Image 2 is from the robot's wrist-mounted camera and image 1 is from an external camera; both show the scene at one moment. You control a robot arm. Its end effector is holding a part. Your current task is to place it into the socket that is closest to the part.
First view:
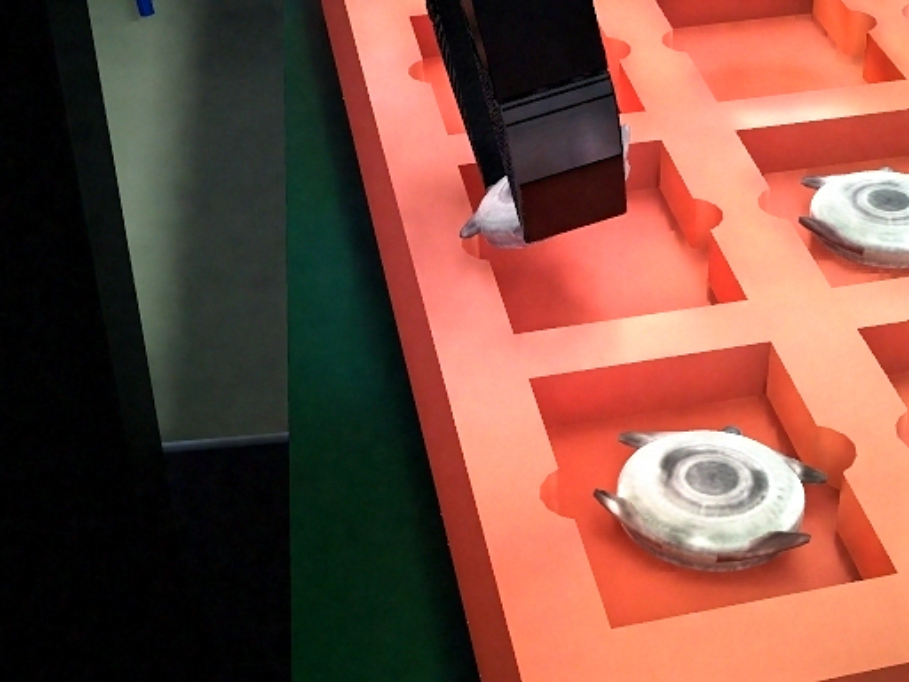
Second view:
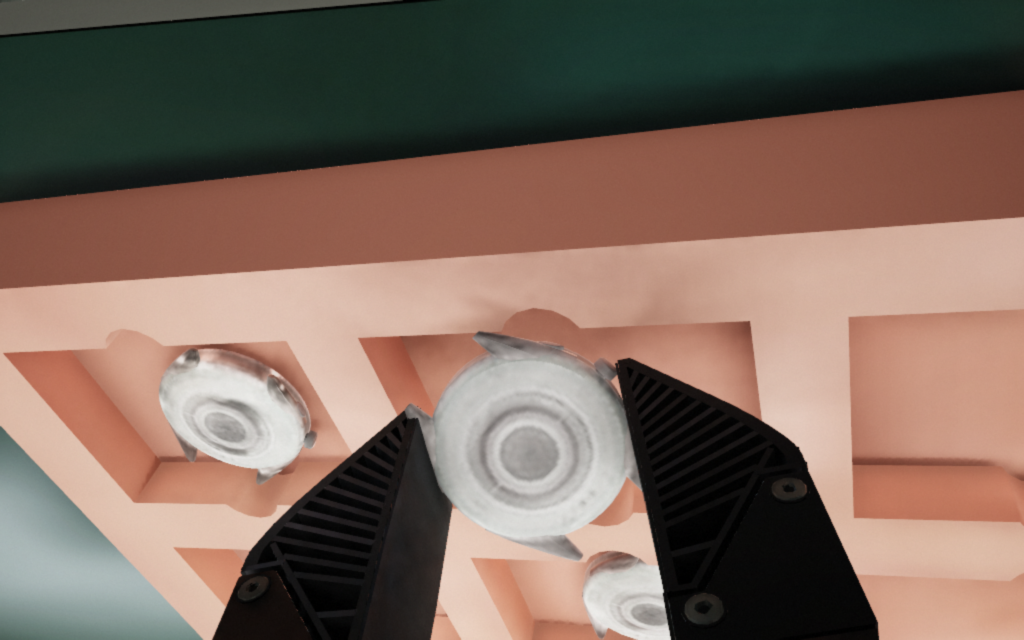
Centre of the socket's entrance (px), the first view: (593, 230)
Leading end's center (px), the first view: (559, 206)
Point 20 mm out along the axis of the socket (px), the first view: (594, 165)
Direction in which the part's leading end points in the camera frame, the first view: [0.47, 0.79, 0.39]
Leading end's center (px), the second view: (531, 434)
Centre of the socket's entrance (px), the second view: (572, 427)
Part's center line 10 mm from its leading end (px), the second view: (529, 453)
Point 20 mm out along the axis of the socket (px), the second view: (558, 497)
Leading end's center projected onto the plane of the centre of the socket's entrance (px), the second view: (540, 395)
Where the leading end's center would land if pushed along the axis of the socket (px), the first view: (559, 245)
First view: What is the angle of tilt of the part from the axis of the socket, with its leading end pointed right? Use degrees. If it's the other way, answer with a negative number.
27
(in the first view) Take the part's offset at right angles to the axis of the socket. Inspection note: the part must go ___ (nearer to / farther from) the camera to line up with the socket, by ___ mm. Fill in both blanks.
Farther from, 7.6 mm
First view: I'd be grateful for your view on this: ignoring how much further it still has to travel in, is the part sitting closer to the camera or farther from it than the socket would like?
closer
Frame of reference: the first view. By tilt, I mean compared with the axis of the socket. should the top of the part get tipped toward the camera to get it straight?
yes
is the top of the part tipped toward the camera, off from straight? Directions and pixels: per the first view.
no
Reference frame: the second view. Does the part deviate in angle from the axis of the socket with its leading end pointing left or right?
Left
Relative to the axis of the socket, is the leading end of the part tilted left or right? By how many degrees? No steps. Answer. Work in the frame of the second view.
Left, 4 degrees
